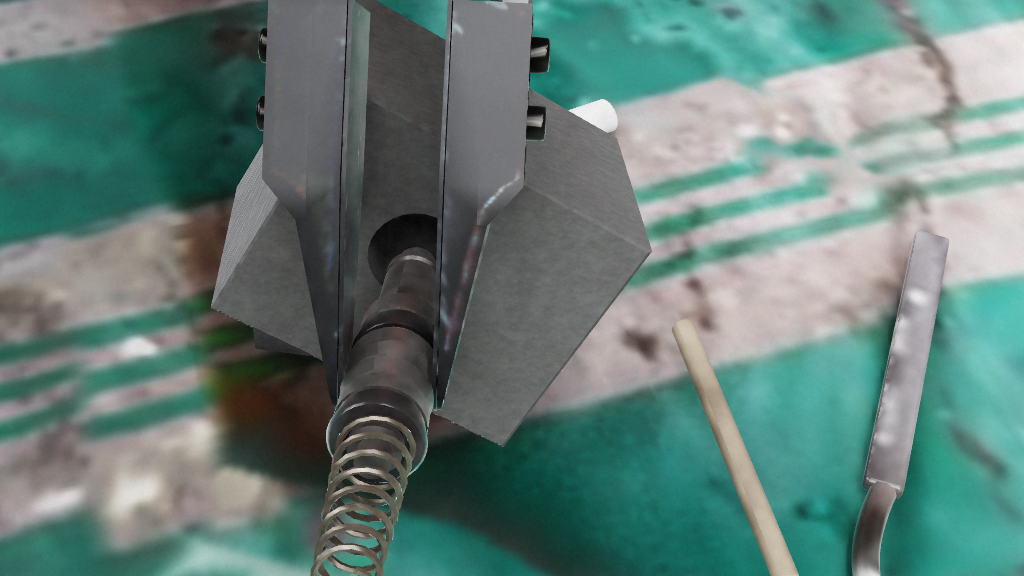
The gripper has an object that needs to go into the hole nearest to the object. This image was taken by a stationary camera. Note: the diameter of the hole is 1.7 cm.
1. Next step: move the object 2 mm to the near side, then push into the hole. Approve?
Not yet. That move goes the wrong way. Swing the object's rear end 6° right and 3° to the far side, pivoting on its leading end. Shift the object 2 mm to the far side. Then push it straight in.

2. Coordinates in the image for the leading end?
(417, 264)

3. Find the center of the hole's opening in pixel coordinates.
(415, 256)

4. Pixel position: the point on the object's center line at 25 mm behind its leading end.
(400, 335)

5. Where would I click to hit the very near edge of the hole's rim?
(414, 213)

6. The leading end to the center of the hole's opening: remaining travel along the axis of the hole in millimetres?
6 mm

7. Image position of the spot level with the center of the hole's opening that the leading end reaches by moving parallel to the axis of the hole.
(416, 247)

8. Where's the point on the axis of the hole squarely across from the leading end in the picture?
(415, 273)
